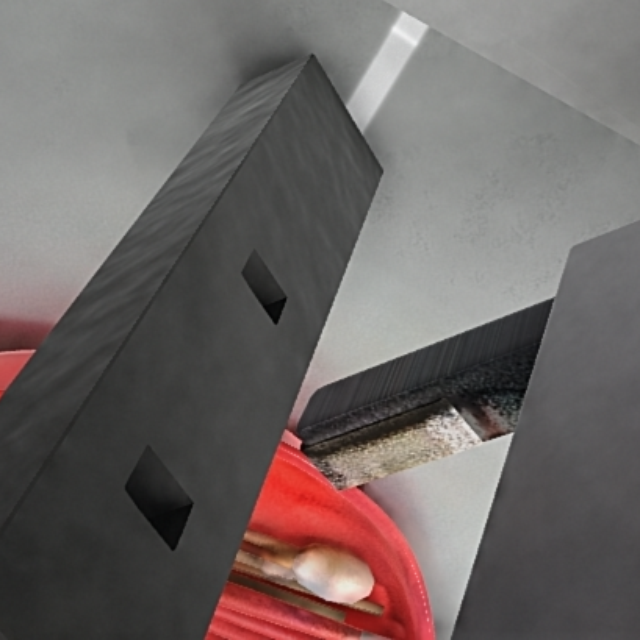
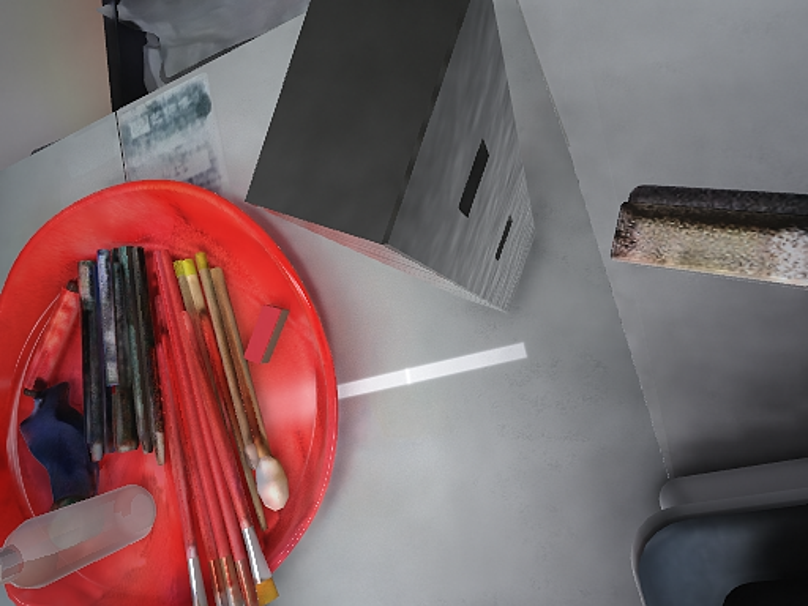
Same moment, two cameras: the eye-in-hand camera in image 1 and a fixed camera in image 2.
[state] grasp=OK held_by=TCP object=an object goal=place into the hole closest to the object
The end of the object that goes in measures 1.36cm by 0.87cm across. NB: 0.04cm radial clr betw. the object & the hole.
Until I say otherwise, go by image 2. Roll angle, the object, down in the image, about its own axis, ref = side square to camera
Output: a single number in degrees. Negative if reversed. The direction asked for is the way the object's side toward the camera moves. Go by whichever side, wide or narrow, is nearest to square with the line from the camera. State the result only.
-13
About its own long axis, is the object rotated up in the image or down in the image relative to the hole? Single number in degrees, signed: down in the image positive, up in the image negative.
2
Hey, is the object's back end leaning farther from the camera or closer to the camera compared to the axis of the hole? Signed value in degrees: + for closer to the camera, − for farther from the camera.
7
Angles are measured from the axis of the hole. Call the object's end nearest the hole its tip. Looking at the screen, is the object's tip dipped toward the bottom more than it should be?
Yes
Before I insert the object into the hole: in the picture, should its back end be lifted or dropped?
Dropped
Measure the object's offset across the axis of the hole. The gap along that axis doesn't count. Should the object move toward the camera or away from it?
toward
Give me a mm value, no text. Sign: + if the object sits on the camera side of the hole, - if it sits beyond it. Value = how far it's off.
-1
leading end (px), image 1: [320, 444]
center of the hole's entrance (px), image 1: [160, 497]
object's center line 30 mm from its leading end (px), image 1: [474, 390]
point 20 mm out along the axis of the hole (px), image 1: [266, 460]
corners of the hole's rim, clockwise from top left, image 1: [147, 443], [195, 504], [173, 552], [122, 489]
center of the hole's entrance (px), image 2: [474, 180]
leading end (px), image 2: [617, 226]
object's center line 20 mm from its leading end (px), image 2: [749, 239]
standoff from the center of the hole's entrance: 29 mm
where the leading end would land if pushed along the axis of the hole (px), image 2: [472, 190]
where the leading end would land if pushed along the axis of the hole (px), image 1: [169, 497]
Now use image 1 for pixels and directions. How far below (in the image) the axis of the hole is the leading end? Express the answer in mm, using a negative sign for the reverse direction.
0
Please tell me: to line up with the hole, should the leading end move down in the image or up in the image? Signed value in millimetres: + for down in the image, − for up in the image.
0
